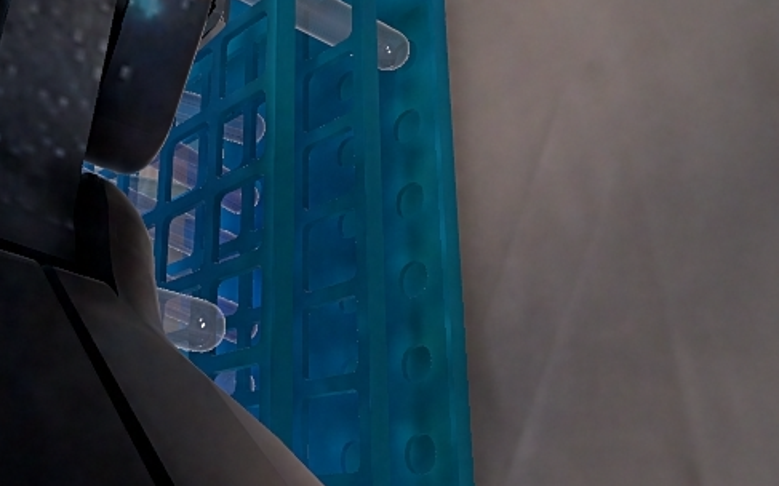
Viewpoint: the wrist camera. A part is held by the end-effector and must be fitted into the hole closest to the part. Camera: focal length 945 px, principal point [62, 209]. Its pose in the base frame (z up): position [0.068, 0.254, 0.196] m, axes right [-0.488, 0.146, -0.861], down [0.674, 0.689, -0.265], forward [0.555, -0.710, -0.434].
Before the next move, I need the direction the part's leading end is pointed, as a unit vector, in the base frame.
[-0.02, 0.01, -1.00]

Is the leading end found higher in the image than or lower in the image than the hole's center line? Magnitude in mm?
lower, 5.3 mm

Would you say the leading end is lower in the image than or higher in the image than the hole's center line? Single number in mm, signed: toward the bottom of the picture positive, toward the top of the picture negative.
+5.3

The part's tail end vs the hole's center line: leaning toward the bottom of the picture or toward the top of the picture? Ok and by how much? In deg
down, 1°

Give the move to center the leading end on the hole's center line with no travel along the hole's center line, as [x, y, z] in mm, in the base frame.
[-3.8, -3.7, 0.0]

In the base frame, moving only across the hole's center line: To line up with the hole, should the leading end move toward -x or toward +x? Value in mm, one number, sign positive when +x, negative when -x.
-3.8

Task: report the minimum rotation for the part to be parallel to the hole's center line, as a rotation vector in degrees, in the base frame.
[0, -1, 0]
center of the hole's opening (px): [233, 310]
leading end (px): [220, 331]
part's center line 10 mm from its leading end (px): [184, 321]
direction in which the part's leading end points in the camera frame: [0.87, 0.26, 0.42]
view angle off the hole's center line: 53°
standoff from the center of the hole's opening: 2.4 mm
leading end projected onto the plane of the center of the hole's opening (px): [228, 333]
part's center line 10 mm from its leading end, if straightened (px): [185, 321]
